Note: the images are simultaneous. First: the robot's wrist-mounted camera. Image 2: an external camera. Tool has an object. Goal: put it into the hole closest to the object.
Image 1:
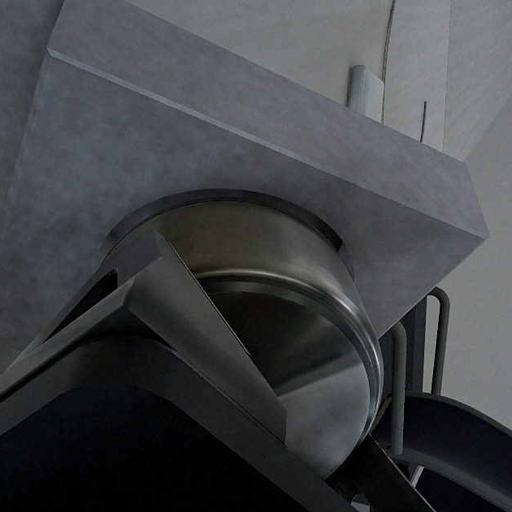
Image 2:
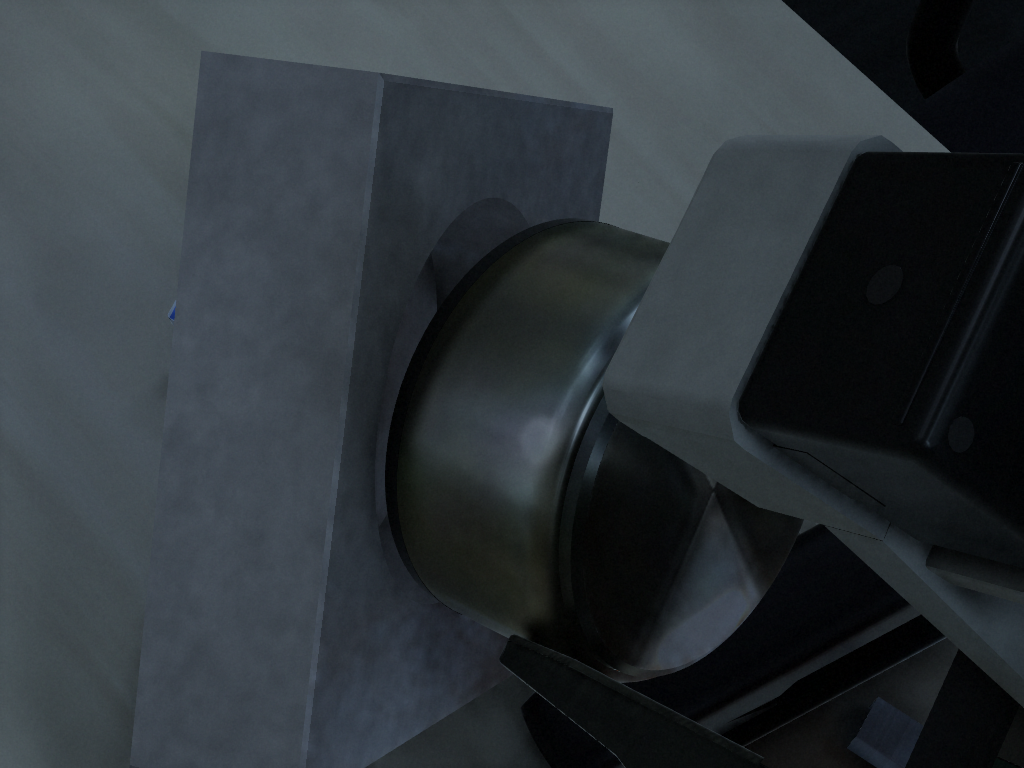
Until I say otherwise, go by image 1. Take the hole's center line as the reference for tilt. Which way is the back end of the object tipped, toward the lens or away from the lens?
Toward the lens

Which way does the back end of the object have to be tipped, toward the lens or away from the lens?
Away from the lens
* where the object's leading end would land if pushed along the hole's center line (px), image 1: (226,284)
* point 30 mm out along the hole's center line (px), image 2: (630,433)
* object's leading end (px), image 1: (225,322)
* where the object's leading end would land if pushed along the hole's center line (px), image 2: (465,405)
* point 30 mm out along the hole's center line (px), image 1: (223,377)

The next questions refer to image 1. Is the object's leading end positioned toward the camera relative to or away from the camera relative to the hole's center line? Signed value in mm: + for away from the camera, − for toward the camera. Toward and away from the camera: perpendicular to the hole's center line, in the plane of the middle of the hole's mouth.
-1.2

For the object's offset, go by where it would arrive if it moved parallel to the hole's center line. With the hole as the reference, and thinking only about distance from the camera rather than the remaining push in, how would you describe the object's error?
Closer to the camera than the target
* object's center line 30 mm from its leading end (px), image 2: (673,474)

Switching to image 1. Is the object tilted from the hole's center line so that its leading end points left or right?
left

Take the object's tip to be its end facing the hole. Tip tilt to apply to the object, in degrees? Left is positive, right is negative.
-2.9°
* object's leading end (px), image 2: (537,419)
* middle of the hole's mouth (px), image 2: (468,402)
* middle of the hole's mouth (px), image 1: (226,286)

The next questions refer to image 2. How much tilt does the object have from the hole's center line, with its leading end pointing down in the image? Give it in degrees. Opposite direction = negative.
-8.6

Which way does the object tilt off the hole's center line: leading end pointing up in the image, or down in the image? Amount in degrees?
up, 8.6°
